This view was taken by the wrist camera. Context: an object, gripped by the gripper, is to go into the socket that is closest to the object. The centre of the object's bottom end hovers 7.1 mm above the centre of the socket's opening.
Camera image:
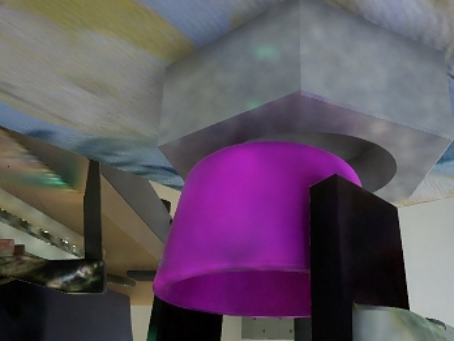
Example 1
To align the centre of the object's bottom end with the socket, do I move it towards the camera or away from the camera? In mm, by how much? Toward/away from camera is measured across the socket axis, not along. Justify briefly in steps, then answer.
Leading end at [272, 182], socket at [302, 177]
Gap along the axis ≈ 7.1 mm
Pushed straight in, it lands at [272, 160]
Its miss has a component of 17.2 px towards the camera
Scale that way ≈ 1.32 px/mm
Offset = 17.2 / 1.32 = 13.0 mm
Answer: away, 13.0 mm
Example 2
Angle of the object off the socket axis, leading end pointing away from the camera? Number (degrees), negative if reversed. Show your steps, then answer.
If it were straight, the object would be seen about 68° from end-on
It's seen about 61° from end-on
Its rear end leans 68 - 61 = 7° towards the camera, so its leading end points away from the camera
Answer: 7
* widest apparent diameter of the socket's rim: 186 px
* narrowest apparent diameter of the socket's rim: 74 px
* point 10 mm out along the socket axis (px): [302, 206]
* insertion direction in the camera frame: [0.01, -0.96, 0.29]
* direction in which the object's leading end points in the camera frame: [0.02, -0.92, 0.39]
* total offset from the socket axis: 15.9 mm
